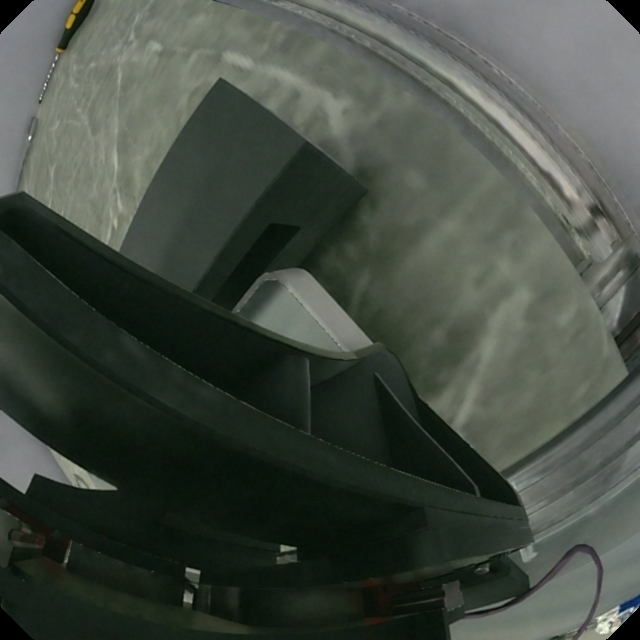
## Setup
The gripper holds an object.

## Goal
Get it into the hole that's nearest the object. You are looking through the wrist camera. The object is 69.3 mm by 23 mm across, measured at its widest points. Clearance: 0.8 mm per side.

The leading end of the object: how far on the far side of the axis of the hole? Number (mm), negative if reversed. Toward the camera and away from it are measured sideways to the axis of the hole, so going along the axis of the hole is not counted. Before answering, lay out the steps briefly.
Leading end at (238, 314), hole at (231, 294)
Gap along the axis ≈ 3.2 mm
Pushed straight in, it lands at (234, 309)
Its miss has a component of 13.3 px further from the camera
Scale that way ≈ 0.66 px/mm
Offset = 13.3 / 0.66 = 20.2 mm
=> +20.2

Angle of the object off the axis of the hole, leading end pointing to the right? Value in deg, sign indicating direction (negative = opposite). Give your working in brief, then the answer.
Leading end at (238, 314)
10 mm back along its center line: (253, 331)
If it were straight, that would be at (253, 331)
The difference has a component of 0.1 px to the left
At about 2.25 px/mm, that's 0.1 / 2.25 = 0.0 mm
Its back end leans asin(0.0 / 10) = 0° that way
=> 0

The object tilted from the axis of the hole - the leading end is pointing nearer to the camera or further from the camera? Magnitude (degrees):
Further, 1°

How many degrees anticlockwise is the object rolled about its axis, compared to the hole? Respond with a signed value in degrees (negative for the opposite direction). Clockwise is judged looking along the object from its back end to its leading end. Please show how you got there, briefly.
Across its leading end, its midline runs from (209, 352) to (278, 267)
Matched to the hole, that would run from (209, 352) to (278, 267)
So it's rolled about 0°
=> 0

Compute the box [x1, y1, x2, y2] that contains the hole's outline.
[174, 223, 303, 356]

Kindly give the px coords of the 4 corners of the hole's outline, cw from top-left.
(270, 223), (303, 225), (210, 338), (174, 356)

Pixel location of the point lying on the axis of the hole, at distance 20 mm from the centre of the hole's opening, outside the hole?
(265, 333)

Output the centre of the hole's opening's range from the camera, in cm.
11.6 cm

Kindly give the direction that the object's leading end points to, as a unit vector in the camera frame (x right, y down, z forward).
[-0.67, -0.74, 0.06]

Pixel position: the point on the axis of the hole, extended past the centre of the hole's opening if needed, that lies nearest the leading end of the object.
(236, 300)

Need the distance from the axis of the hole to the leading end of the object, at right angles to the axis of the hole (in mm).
20.3 mm
